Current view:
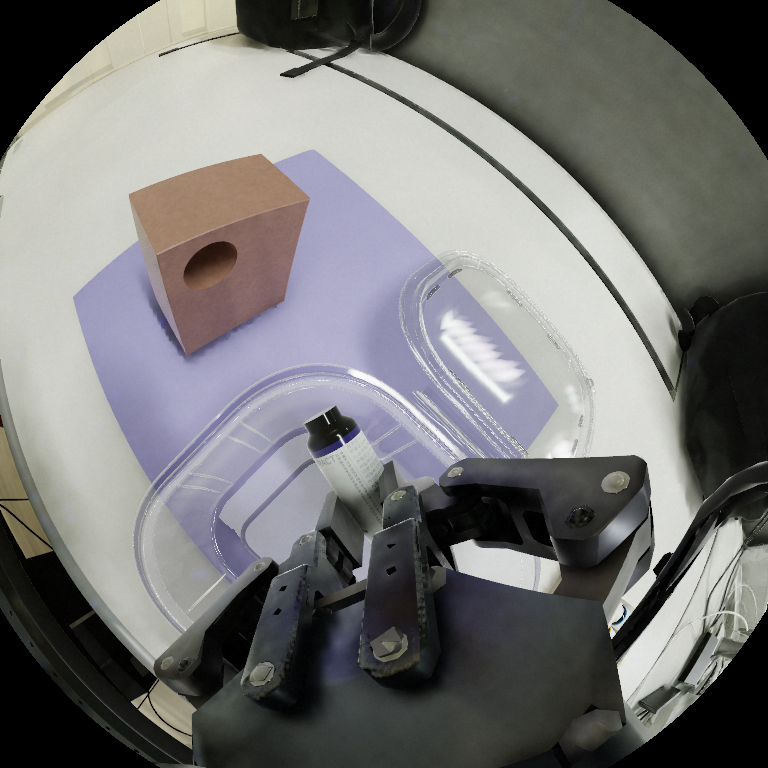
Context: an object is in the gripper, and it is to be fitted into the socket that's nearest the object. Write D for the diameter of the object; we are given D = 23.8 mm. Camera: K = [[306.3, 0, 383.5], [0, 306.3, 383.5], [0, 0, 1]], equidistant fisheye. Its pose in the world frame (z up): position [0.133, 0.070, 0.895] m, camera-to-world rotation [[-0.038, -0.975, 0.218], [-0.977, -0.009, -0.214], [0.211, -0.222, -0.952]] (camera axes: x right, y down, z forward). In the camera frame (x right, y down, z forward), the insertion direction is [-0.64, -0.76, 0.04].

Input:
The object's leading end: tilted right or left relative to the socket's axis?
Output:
Right
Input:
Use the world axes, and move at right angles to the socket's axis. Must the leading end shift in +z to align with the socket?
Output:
Yes
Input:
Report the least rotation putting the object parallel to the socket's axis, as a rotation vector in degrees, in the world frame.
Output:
[-7, 8, 8]
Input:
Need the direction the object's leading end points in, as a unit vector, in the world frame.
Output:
[0.84, 0.50, 0.19]
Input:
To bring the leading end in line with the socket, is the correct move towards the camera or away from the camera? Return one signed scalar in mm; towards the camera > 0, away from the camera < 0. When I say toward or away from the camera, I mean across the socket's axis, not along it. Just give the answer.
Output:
16
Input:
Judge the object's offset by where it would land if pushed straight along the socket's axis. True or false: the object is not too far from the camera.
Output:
False
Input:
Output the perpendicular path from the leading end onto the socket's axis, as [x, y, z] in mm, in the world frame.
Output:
[-0.6, 0.8, 16.2]
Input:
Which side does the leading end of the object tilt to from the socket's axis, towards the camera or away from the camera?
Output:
Towards
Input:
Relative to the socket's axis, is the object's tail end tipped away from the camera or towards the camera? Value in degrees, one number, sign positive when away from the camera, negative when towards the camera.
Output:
10
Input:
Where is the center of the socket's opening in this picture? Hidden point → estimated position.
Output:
(210, 266)
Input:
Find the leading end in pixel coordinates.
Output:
(319, 414)
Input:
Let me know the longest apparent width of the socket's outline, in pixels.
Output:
62 px
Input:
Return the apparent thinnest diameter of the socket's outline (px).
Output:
37 px
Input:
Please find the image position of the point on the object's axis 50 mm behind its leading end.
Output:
(378, 508)
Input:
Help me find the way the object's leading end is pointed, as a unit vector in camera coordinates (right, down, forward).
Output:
[-0.48, -0.87, -0.10]
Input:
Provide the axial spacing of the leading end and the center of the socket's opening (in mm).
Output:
80 mm
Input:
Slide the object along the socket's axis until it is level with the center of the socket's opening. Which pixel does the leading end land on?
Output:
(221, 283)
